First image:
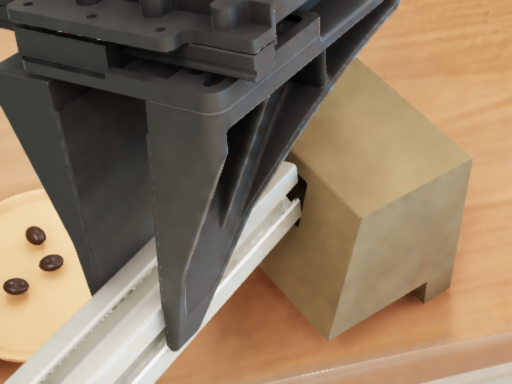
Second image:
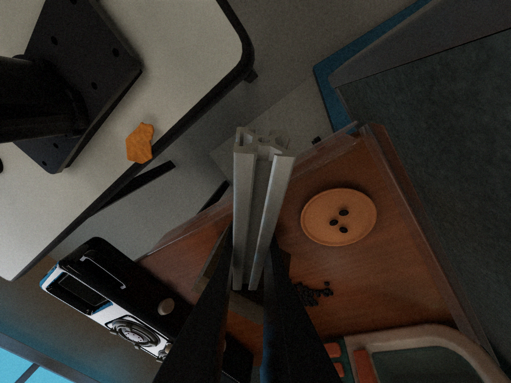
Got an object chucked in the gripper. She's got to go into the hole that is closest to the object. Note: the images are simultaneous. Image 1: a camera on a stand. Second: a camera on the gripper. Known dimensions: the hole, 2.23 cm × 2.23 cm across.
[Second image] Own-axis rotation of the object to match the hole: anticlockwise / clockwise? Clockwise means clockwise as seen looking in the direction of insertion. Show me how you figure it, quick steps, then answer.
Across its leading end, its midline runs from (233, 277) to (256, 277)
Matched to the hole, that would run from (234, 273) to (256, 281)
So it's rolled about 17° anticlockwise
=> clockwise
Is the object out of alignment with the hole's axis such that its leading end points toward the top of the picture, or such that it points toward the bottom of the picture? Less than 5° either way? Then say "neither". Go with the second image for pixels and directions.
neither
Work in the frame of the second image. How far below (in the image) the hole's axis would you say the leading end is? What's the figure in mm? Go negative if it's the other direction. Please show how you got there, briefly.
Leading end at (245, 277), hole at (244, 274)
Gap along the axis ≈ 6.0 mm
Pushed straight in, it lands at (242, 279)
Its miss has a component of 4.7 px toward the bottom of the picture
Scale that way ≈ 1.14 px/mm
Offset = 4.7 / 1.14 = 4.1 mm
=> +4.1
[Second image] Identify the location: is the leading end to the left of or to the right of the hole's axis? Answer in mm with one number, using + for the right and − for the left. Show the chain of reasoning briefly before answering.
Leading end at (245, 277), hole at (244, 274)
Gap along the axis ≈ 6.0 mm
Pushed straight in, it lands at (242, 279)
Its miss has a component of 2.0 px to the left
Scale that way ≈ 0.99 px/mm
Offset = 2.0 / 0.99 = 2.0 mm
=> -2.0
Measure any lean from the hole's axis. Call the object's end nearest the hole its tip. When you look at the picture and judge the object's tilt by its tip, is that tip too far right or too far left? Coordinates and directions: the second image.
The tip is too far right.
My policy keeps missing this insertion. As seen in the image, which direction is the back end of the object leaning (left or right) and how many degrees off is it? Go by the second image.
Left, 21 degrees
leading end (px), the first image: (270, 184)
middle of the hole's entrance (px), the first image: (281, 185)
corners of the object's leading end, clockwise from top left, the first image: (239, 150), (296, 164), (301, 217), (247, 202)
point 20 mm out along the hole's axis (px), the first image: (233, 208)
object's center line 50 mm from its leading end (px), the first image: (185, 274)
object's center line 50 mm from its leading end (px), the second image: (248, 250)
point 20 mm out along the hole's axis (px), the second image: (253, 267)
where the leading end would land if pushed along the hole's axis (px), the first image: (285, 177)
